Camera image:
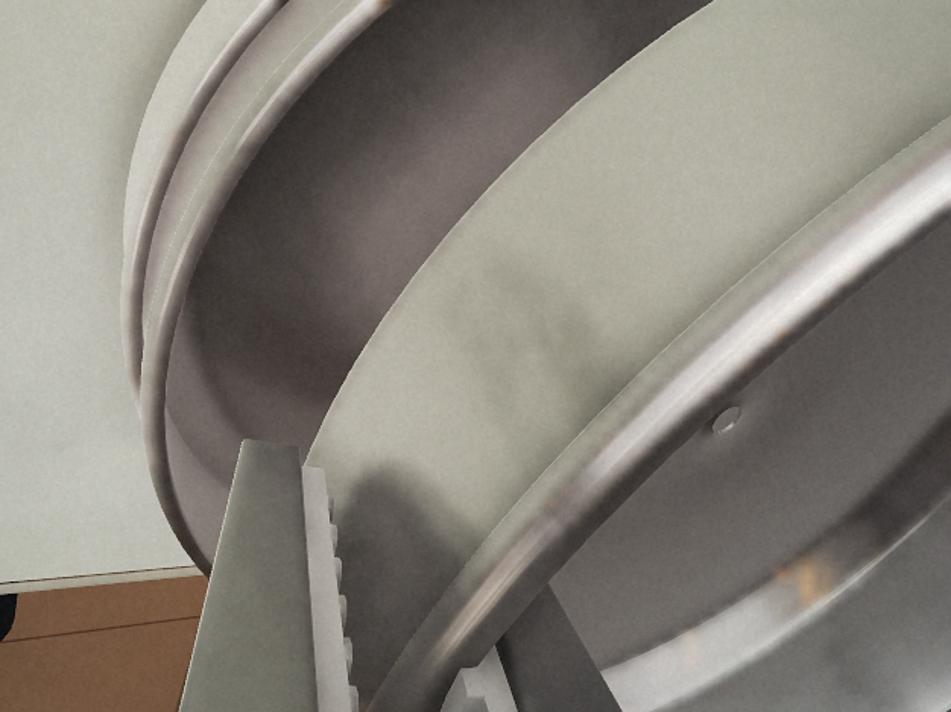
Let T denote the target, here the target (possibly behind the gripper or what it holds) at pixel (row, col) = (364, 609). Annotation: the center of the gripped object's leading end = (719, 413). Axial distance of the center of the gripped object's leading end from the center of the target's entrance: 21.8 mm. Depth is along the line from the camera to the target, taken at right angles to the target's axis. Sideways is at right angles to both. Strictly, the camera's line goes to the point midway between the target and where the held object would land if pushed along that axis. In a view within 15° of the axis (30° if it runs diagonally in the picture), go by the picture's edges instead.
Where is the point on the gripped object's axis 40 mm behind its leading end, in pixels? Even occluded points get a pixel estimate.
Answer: (927, 618)
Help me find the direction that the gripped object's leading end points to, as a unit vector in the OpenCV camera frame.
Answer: [-0.43, -0.60, 0.67]
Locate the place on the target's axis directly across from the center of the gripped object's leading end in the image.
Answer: (685, 442)
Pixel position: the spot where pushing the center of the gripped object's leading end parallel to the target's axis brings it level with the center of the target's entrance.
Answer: (639, 338)
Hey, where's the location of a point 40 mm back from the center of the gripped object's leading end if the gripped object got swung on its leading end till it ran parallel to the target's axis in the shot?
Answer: (931, 612)
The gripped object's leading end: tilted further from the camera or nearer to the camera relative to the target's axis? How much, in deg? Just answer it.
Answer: nearer, 2 deg
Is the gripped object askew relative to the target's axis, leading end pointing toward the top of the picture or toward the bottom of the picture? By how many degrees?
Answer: up, 1 deg
